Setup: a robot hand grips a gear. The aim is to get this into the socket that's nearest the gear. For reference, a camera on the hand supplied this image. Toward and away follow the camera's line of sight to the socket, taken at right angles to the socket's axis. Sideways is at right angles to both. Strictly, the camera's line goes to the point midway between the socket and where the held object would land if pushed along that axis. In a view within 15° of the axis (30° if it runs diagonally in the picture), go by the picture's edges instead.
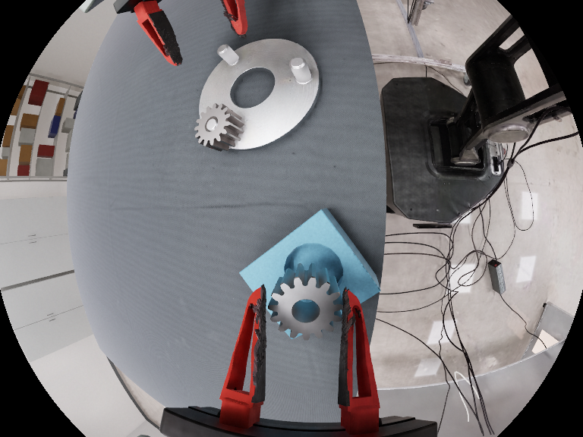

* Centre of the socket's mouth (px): (312, 272)
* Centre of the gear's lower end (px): (307, 292)
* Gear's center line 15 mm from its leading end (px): (306, 302)
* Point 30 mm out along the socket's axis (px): (303, 288)
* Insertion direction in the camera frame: [0.28, -0.08, 0.96]
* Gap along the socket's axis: 17.5 mm
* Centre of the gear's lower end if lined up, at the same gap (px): (308, 280)
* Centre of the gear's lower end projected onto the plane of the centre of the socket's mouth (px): (312, 282)
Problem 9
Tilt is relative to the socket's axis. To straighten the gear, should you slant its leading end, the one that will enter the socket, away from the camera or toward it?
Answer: toward
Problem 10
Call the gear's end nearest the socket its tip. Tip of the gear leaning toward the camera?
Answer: No
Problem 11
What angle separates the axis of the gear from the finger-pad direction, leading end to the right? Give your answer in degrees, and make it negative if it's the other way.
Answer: 0
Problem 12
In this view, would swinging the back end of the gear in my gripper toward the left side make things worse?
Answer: No
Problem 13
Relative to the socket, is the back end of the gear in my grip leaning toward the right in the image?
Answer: Yes
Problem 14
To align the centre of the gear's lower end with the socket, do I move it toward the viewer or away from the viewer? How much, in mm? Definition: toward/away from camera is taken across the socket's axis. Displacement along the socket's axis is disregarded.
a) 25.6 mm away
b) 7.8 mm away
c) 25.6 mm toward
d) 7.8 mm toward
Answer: d
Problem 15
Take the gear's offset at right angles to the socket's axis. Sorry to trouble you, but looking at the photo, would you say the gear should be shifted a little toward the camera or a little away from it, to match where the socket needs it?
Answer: toward
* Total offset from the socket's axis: 8.4 mm
